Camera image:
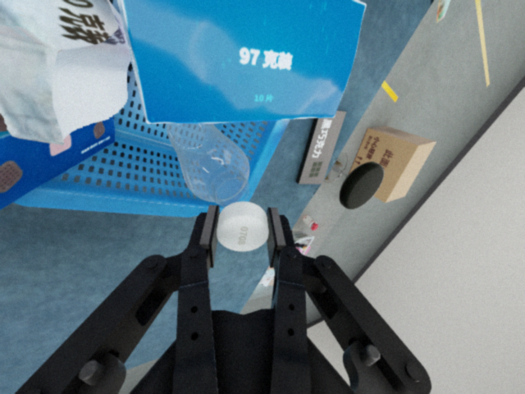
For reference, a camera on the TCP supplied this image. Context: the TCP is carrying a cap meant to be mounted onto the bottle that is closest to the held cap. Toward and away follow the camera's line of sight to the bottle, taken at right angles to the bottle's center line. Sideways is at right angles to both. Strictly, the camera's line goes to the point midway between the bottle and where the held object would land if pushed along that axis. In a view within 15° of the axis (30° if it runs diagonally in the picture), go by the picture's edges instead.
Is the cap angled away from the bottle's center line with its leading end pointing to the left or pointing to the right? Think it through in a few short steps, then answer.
Leading end at [243, 219]
10 mm back along its center line: [242, 229]
If it were straight, that would be at [248, 227]
The difference has a component of 5.4 px to the left
At about 1.42 px/mm, that's 5.4 / 1.42 = 3.8 mm
Its back end leans asin(3.8 / 10) = 22° that way, so its leading end points to the right
Answer: Right
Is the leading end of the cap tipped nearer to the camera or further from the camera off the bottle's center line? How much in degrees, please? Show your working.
Leading end at [243, 219]
10 mm back along its center line: [242, 229]
If it were straight, that would be at [248, 227]
The difference has a component of 1.4 px nearer to the camera
At about 0.9 px/mm, that's 1.4 / 0.9 = 1.6 mm
Its back end leans asin(1.6 / 10) = 9° that way, so its leading end points further from the camera
Answer: Further, 9 degrees
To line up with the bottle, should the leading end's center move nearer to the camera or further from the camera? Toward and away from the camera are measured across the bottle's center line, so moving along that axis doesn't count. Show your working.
Leading end at [243, 219], bottle at [233, 193]
Gap along the axis ≈ 20.4 mm
Pushed straight on, it lands at [233, 203]
Its miss has a component of 8.9 px further from the camera
Scale that way ≈ 0.94 px/mm
Offset = 8.9 / 0.94 = 9.5 mm
Answer: Nearer
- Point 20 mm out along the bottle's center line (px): [243, 207]
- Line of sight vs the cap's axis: 44 degrees
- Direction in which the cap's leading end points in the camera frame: [-0.07, -0.60, 0.80]
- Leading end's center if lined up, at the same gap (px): [243, 208]
